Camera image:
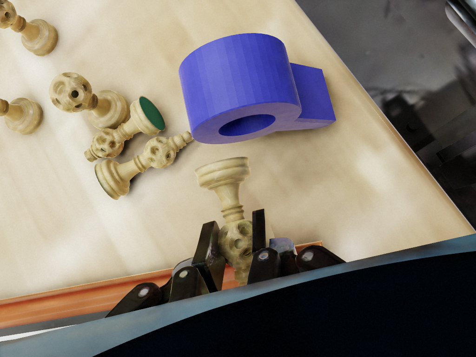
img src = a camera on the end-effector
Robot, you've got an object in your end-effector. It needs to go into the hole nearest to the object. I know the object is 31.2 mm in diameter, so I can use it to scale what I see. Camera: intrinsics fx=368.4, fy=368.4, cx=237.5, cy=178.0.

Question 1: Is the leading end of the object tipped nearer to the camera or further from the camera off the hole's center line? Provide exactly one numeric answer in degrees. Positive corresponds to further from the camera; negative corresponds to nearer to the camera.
-2
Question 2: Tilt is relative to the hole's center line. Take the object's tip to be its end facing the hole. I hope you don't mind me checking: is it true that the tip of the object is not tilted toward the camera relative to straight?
No
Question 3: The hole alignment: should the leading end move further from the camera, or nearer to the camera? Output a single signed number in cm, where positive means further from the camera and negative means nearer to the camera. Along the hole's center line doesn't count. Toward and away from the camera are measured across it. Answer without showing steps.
-0.6
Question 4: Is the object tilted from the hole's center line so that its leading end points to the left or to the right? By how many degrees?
left, 1 degree
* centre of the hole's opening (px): (247, 125)
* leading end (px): (221, 165)
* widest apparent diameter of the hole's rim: 59 px
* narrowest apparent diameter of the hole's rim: 17 px
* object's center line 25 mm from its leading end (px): (232, 209)
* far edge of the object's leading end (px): (223, 169)
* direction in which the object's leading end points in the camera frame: [-0.24, -0.96, 0.13]
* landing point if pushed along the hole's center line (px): (215, 136)
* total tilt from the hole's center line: 2 degrees
